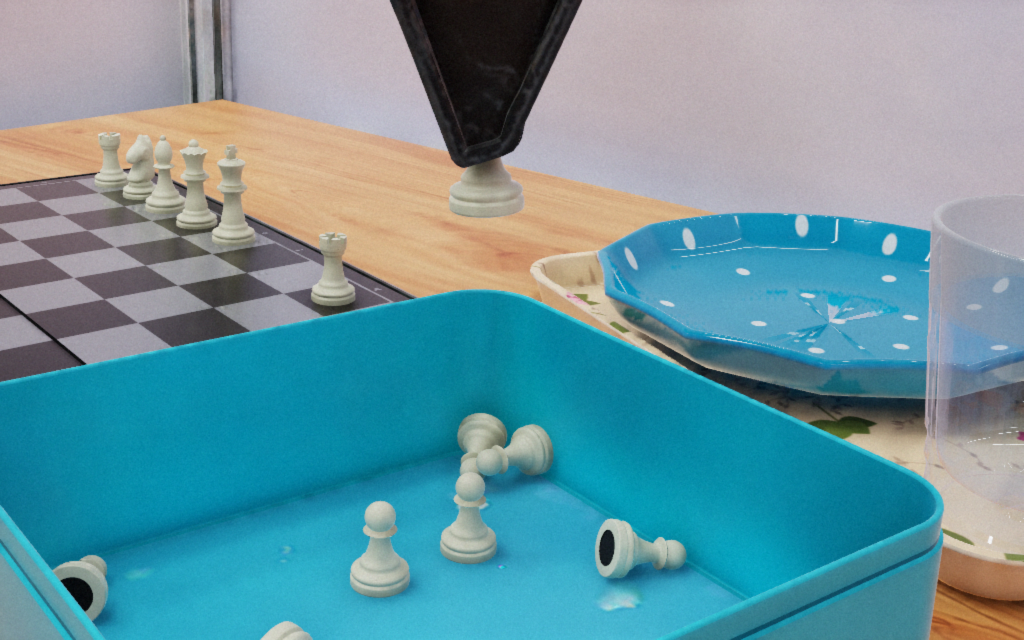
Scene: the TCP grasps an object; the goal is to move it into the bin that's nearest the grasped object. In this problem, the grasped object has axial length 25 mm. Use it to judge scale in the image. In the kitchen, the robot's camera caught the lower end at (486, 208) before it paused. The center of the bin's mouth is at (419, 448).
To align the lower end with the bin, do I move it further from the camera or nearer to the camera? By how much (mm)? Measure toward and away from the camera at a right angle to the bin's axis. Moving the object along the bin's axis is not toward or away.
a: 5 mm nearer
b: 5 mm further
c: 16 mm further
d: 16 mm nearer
b
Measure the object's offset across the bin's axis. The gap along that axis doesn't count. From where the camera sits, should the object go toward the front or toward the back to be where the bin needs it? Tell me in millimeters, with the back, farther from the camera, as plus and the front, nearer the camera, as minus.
+5 mm
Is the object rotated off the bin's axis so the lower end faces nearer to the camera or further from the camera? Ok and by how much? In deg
Nearer, 1°
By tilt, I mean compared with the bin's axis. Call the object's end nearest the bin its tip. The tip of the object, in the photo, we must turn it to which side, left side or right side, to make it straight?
left
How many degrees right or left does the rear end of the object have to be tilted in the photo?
3° right.
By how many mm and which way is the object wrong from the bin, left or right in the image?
14 mm right
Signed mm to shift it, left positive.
14 mm
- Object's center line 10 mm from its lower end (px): (485, 163)
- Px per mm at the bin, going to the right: 4.3
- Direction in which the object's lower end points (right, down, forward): [0.02, 0.94, 0.33]
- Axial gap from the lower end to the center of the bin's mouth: 60 mm
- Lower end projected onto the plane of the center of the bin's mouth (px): (478, 458)
